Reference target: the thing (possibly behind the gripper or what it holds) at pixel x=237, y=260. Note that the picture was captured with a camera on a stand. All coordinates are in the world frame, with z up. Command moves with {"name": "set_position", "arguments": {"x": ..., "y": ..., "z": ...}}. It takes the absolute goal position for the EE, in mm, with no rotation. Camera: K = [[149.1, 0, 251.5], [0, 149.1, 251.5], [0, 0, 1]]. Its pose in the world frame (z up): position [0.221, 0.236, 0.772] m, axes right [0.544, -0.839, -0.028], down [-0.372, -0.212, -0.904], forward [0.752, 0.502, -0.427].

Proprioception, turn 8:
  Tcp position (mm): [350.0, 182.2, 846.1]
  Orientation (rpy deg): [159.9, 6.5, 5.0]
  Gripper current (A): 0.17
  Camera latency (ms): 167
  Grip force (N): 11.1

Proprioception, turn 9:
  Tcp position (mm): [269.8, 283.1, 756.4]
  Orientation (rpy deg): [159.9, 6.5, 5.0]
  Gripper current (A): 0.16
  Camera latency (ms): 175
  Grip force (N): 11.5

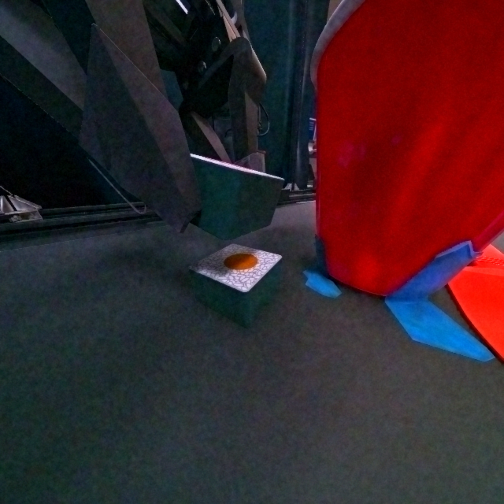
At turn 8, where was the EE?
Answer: [350.0, 182.2, 846.1]

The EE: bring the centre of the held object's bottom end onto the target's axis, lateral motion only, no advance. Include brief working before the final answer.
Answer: Now at [269.8, 283.1, 756.4]
Move by [4.8, -4.0, 0.0]
x: 269.8 + 4.8 = 274.6
y: 283.1 - 4.0 = 279.1
z: 756.4 + 0.0 = 756.4
Answer: {"name": "set_position", "arguments": {"x": 274.6, "y": 279.1, "z": 756.4}}

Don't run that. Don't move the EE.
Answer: {"name": "set_position", "arguments": {"x": 269.8, "y": 283.1, "z": 756.4}}
